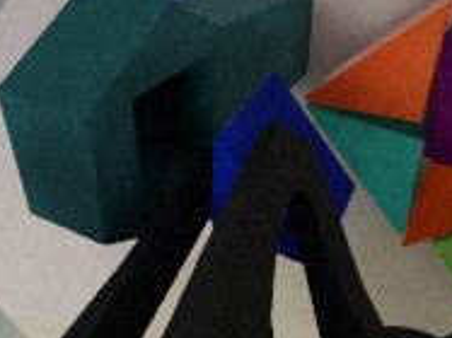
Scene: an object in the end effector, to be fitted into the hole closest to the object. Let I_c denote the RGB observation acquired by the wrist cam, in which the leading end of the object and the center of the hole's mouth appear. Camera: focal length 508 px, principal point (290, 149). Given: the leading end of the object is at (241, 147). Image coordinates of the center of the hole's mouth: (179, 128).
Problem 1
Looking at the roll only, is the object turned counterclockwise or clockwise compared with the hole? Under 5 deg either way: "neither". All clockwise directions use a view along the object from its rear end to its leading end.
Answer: Counterclockwise
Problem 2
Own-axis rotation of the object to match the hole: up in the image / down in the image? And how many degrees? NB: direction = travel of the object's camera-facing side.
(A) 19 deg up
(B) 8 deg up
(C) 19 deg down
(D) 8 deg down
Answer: B
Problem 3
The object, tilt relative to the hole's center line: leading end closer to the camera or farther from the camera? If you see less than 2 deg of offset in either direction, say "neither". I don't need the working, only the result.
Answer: Closer
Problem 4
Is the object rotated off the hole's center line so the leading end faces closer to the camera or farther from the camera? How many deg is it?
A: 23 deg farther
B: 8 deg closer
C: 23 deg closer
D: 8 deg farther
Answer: B
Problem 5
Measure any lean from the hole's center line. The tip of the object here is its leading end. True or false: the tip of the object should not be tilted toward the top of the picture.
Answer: True
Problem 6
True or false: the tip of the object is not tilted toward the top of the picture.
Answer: False
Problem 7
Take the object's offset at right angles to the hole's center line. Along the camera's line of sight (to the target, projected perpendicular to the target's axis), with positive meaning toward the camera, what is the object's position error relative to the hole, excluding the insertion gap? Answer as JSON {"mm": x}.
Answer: {"mm": -2.3}
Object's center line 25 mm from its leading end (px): (341, 186)
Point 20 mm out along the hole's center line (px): (252, 152)
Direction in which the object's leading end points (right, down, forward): [-0.91, -0.35, 0.21]
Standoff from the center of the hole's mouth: 15.9 mm
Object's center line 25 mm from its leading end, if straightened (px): (341, 179)
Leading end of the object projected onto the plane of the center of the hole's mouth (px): (184, 129)
